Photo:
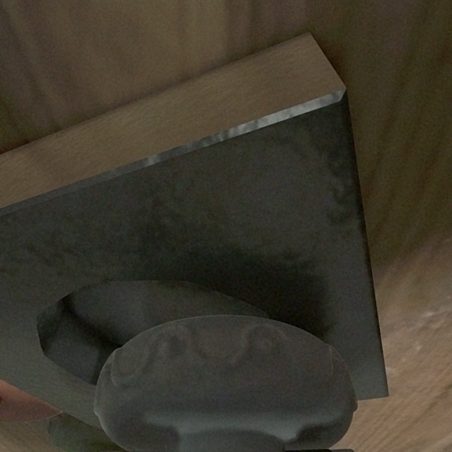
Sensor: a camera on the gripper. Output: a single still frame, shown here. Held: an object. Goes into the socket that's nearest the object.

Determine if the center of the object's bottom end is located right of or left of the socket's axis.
Right
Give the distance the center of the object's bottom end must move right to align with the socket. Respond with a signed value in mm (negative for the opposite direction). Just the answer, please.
-16.9
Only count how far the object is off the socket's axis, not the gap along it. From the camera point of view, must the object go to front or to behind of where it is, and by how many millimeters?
To behind, 2.0 mm
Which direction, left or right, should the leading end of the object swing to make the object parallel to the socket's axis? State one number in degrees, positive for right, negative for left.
0
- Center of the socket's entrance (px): (163, 353)
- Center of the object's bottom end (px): (225, 366)
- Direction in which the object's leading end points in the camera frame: [0.00, -0.68, 0.73]
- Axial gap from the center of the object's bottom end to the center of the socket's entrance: 3.7 mm
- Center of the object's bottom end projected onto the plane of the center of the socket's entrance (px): (225, 353)
